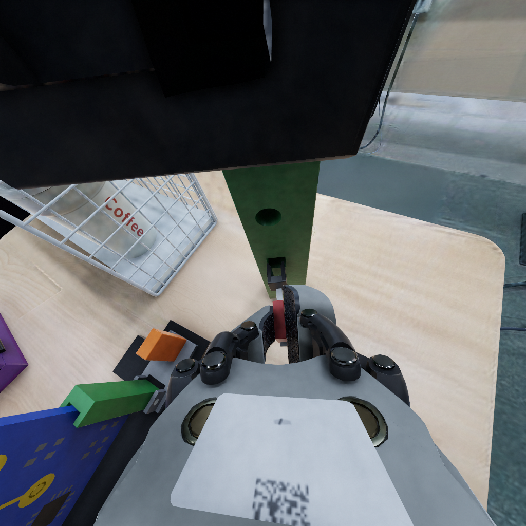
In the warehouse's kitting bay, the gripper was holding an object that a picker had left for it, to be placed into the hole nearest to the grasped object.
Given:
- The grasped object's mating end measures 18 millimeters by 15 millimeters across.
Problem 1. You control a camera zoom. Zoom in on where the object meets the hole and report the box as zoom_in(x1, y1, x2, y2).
zoom_in(230, 230, 330, 330)
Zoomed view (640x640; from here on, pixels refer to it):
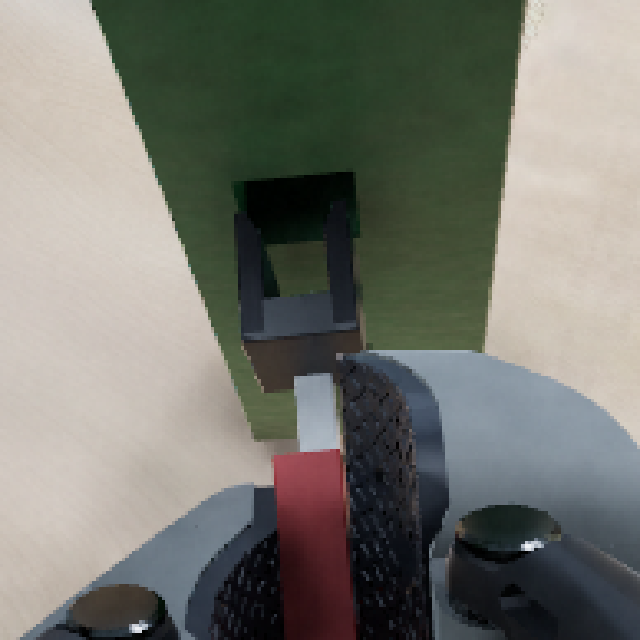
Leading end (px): (298, 236)
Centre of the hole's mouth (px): (298, 210)
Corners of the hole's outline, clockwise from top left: (230, 182), (354, 170), (360, 236), (248, 247)
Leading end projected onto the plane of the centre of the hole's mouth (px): (297, 223)

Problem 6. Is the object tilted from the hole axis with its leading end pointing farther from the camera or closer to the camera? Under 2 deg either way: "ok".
ok

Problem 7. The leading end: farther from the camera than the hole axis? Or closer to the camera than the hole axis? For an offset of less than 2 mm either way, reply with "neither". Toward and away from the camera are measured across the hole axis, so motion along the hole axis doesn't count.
Farther

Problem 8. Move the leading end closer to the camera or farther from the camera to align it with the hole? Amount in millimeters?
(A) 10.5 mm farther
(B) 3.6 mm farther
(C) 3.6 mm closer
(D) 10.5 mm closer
C

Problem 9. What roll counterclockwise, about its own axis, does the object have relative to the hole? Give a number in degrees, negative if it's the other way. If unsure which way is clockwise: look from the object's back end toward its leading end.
+3

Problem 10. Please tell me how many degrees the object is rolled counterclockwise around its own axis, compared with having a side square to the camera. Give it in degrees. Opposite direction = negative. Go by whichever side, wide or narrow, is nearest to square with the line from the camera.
+5
